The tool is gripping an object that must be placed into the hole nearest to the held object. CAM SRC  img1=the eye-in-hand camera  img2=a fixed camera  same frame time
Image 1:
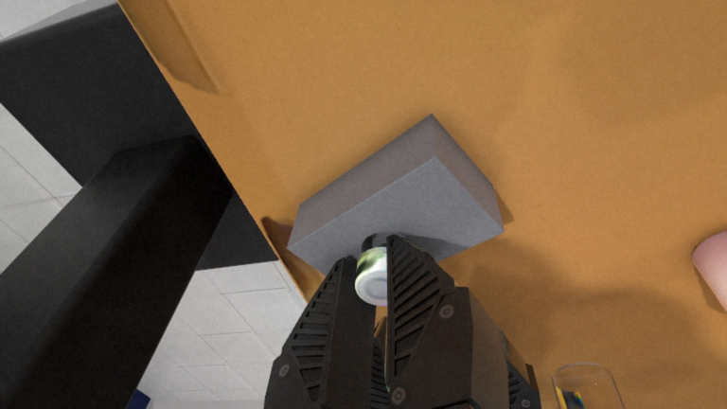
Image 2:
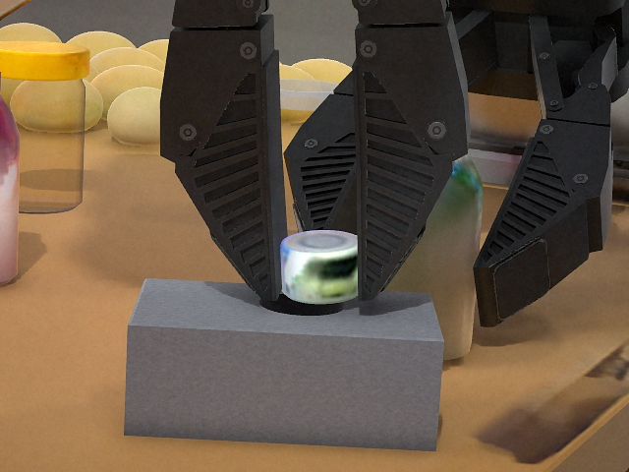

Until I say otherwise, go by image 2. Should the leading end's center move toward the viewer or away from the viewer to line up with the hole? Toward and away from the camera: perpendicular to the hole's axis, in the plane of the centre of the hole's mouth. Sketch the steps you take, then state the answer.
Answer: Image 2: leading end at [322, 292], hole at [302, 304]
Image 1: leading end at [383, 263], hole at [388, 250]
Let g be the gap along the axis, d the offset away from image 2's camera, and s the offset to the right in image 2
s ≈ 5.6 mm
In image 2 it looks 3.7 mm out along the axis: 0.97 g + 0.26 d = 3.7
In image 1 it looks -1.9 mm across the axis (right is positive): 0.65 d - 0.76 s = -1.9
Solving: g = 2.8 mm, d = 3.6 mm
Answer: Toward
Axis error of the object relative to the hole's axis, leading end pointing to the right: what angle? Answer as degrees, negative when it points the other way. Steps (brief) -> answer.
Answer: Leading end at [322, 292]
10 mm back along its center line: [322, 257]
If it were straight, that would be at [324, 257]
The difference has a component of 2.8 px to the left
At about 3.59 px/mm, that's 2.8 / 3.59 = 0.8 mm
Its rear end leans asin(0.8 / 10) = 5° that way, so its leading end points to the right
Answer: 5
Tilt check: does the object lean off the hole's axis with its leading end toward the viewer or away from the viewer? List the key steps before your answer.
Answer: If it were straight, the object would be seen about 76° from end-on
It's seen about 71° from end-on
Its rear end leans 76 - 71 = 5° toward the viewer, so its leading end points away from the viewer
Answer: Away
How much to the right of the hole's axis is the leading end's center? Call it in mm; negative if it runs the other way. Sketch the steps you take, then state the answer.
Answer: Leading end at [322, 292], hole at [302, 304]
Gap along the axis ≈ 2.9 mm
Pushed straight in, it lands at [322, 302]
Its miss has a component of 20.1 px to the right
Scale that way ≈ 3.58 px/mm
Offset = 20.1 / 3.58 = 5.6 mm
Answer: 5.6
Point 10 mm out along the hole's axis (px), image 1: [387, 267]
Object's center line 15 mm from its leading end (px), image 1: [381, 289]
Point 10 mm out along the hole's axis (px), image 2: [303, 269]
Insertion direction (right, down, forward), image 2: [-0.06, 0.97, 0.22]
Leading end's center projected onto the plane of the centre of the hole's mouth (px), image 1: [383, 258]
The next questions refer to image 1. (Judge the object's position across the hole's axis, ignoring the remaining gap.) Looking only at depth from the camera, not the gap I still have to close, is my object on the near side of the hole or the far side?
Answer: It's on the far side.
